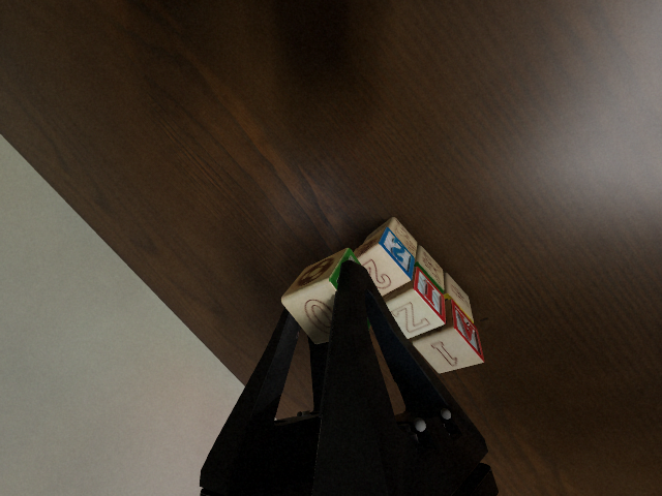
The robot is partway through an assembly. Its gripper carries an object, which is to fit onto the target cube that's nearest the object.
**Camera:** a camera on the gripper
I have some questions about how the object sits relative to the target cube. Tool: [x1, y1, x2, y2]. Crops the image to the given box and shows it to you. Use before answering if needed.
[270, 120, 480, 330]
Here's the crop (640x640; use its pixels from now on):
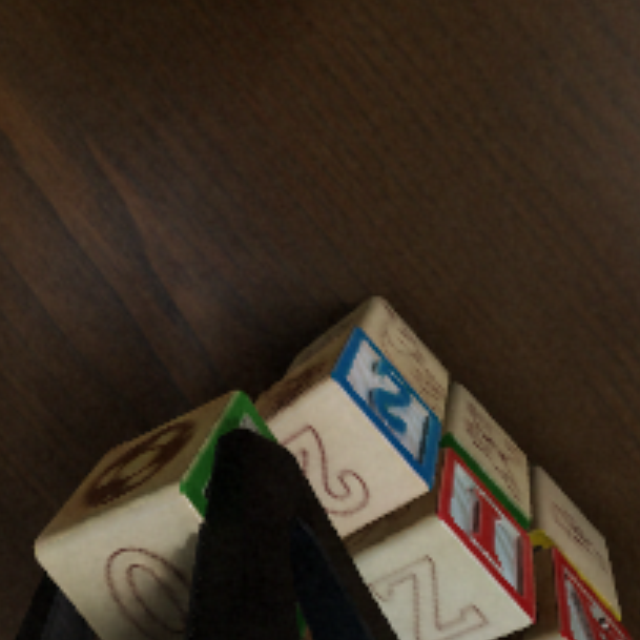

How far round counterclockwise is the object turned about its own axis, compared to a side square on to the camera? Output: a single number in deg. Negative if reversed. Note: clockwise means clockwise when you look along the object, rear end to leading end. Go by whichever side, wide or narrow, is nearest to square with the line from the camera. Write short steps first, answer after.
Across its leading end, its midline runs from (172, 418) to (263, 547)
Square to the camera, that would run from (146, 445) to (293, 524)
So it's rolled about 33° clockwise
=> -33

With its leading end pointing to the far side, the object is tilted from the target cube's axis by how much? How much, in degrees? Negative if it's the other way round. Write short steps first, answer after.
If it were straight, the object would be seen about 38° from end-on
It's seen about 39° from end-on
Its rear end leans 39 - 38 = 1° to the far side, so its leading end points to the near side
=> -1

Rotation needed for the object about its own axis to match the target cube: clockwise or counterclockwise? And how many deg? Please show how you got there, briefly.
Across its leading end, its midline runs from (172, 418) to (263, 547)
Matched to the target cube, that would run from (161, 424) to (274, 542)
So it's rolled about 10° clockwise
=> 10° counterclockwise

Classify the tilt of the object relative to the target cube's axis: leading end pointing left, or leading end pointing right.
left

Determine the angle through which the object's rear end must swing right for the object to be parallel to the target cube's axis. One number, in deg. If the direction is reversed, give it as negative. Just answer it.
-3
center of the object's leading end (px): (218, 484)
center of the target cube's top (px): (321, 471)
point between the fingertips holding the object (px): (176, 477)
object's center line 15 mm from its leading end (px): (191, 536)
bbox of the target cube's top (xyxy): [221, 375, 432, 555]
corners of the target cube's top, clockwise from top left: (221, 454), (332, 375), (432, 491), (312, 555)
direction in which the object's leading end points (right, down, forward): [0.34, -0.45, 0.83]
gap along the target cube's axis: 18.7 mm
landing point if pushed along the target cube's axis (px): (249, 436)
